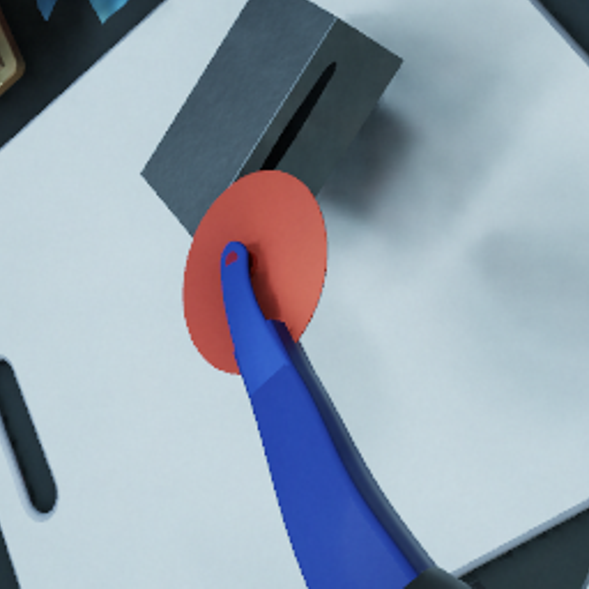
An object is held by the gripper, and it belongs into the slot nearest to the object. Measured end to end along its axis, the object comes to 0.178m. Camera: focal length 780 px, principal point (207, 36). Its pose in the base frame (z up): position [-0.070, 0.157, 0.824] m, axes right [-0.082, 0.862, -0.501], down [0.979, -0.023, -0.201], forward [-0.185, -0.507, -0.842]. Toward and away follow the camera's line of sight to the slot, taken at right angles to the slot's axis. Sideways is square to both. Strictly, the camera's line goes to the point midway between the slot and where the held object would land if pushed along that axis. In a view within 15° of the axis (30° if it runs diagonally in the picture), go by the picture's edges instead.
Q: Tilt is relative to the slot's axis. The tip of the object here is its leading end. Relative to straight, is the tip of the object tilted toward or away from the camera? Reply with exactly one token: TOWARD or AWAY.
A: AWAY

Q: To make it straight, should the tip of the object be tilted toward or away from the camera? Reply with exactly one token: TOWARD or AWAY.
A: TOWARD

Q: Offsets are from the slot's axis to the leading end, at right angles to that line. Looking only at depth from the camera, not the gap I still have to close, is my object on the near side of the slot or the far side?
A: It's on the near side.

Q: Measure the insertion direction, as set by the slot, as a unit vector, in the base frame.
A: [-0.48, -0.81, -0.33]

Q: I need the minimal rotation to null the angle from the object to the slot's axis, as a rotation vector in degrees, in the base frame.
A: [-6, 0, 9]

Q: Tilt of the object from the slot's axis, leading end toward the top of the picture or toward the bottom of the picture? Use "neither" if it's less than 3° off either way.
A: up

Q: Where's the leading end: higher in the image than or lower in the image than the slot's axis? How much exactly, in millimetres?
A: lower, 32.6 mm

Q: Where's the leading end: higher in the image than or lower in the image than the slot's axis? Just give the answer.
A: lower

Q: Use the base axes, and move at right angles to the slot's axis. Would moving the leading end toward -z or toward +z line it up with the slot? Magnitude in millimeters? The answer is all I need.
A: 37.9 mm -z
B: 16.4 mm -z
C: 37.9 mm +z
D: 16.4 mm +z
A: B

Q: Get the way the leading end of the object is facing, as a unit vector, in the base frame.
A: [-0.60, -0.69, -0.41]
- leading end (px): (215, 201)
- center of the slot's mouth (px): (287, 137)
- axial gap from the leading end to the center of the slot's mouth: 3.5 mm
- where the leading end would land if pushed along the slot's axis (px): (210, 195)
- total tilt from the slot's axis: 11°
